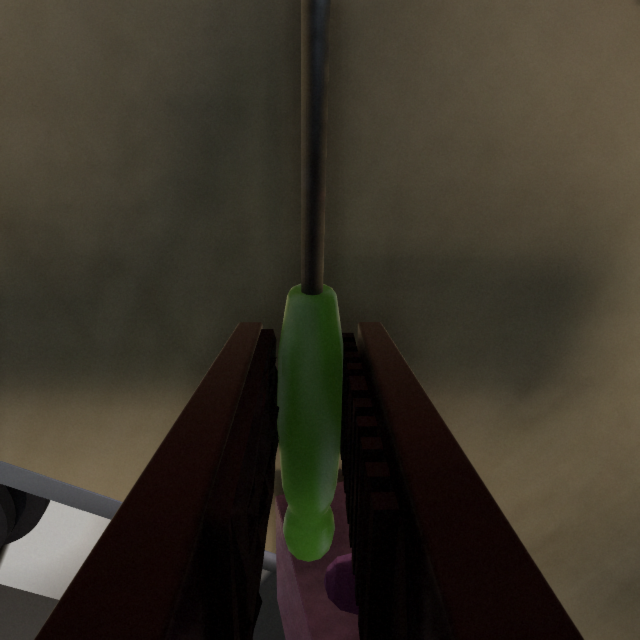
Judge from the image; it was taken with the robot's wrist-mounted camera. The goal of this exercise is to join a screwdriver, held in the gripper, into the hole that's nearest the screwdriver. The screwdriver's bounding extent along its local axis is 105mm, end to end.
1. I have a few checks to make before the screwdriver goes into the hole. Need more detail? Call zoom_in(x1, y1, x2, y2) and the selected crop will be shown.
zoom_in(120, 320, 440, 640)
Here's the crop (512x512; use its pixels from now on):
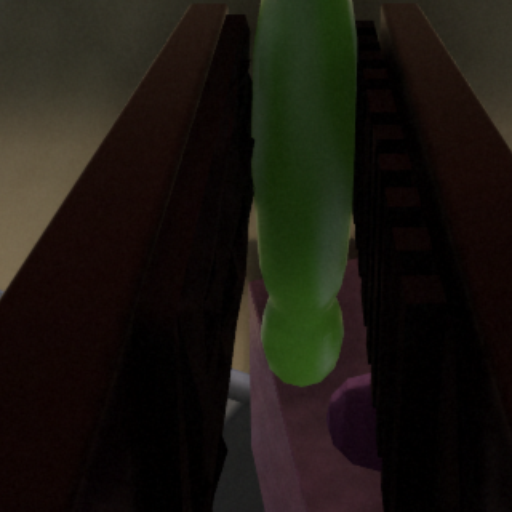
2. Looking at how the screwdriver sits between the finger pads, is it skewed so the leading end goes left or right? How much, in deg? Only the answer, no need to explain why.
1° left
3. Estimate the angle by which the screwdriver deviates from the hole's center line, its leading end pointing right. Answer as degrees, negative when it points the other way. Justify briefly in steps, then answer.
Leading end at x=302, y=355
30 mm back along its center line: x=304, y=175
If it were straight, that would be at x=308, y=176
The difference has a component of 4.2 px left
At about 9.44 px/mm, that's 4.2 / 9.44 = 0.4 mm
Its tail end leans asin(0.4 / 30) = 1° that way, so its leading end points right
Final answer: 1
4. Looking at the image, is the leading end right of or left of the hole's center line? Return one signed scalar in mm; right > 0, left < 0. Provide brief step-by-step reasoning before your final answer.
Leading end at x=302, y=355, hole at x=374, y=419
Gap along the axis ≈ 10.0 mm
Pushed straight in, it lands at x=300, y=403
Its miss has a component of 75.8 px left
Scale that way ≈ 7.62 px/mm
Offset = 75.8 / 7.62 = 9.9 mm
Final answer: -9.9
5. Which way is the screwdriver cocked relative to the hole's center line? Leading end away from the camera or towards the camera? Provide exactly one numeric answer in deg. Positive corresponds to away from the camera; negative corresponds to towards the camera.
0
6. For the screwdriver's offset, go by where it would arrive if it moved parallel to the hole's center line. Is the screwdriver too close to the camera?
No.
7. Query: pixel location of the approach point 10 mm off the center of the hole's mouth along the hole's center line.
x=380, y=371
